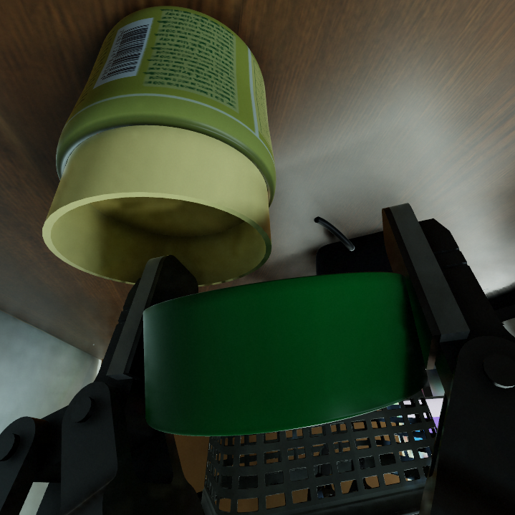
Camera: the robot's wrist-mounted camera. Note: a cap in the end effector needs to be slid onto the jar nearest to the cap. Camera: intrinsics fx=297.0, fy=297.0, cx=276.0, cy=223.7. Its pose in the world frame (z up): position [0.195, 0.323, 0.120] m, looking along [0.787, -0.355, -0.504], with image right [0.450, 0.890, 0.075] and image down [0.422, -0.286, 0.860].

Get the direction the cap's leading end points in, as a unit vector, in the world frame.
[-0.19, 0.03, -0.98]

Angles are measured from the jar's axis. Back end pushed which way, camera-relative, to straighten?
Toward the camera.

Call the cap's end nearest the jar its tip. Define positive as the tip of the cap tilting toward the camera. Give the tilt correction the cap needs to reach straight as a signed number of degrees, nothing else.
-10

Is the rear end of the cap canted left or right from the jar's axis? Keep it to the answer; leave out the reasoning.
Right

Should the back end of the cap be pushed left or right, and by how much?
Left, 5°

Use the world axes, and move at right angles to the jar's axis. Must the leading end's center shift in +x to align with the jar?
No

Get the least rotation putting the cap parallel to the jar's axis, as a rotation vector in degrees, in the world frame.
[-2, -11, 0]

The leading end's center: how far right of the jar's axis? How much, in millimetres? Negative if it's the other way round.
30.9

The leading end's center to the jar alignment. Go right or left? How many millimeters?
Left, 30.9 mm
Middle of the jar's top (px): x=168, y=254
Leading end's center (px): x=276, y=299
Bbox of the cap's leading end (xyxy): [143, 271, 404, 316]
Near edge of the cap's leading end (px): x=313, y=275
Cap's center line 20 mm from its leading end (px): x=286, y=377
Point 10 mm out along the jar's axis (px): x=164, y=286
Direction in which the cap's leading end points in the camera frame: [-0.13, -0.93, 0.33]
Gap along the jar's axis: 15.4 mm
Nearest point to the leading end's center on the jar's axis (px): x=162, y=305
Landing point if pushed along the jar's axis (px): x=272, y=249
